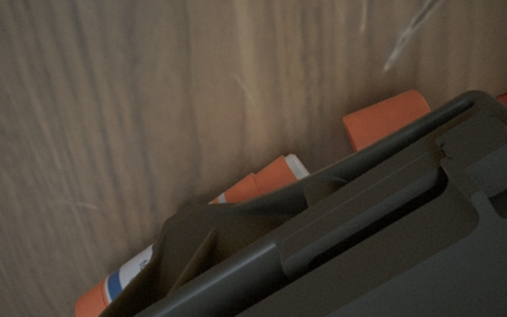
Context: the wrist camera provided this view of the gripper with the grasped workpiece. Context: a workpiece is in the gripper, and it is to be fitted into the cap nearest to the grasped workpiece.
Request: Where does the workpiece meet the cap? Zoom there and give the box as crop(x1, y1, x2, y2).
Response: crop(270, 100, 400, 230)
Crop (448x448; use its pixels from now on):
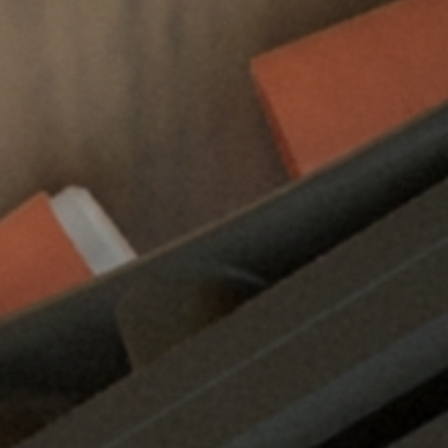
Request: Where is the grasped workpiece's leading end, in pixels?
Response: [138, 264]
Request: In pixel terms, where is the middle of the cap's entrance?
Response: [297, 180]
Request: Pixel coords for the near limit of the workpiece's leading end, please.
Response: [134, 266]
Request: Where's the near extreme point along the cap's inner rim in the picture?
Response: [302, 177]
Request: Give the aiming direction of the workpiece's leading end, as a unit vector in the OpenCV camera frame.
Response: [0.81, -0.58, -0.11]
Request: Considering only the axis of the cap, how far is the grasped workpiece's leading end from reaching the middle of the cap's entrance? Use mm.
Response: 17.8 mm
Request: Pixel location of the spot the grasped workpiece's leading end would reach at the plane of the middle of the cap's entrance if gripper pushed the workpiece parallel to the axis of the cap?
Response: [305, 198]
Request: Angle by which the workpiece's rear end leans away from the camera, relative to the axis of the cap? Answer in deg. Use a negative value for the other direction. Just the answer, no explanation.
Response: -1
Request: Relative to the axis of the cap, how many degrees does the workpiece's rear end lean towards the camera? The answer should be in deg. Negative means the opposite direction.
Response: 1
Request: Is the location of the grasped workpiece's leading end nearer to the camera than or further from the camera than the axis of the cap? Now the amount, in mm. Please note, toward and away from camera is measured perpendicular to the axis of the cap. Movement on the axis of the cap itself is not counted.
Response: Unclear from this view: somewhere between 16.0 mm nearer and 10.0 mm further. A closer look or another angle would help.
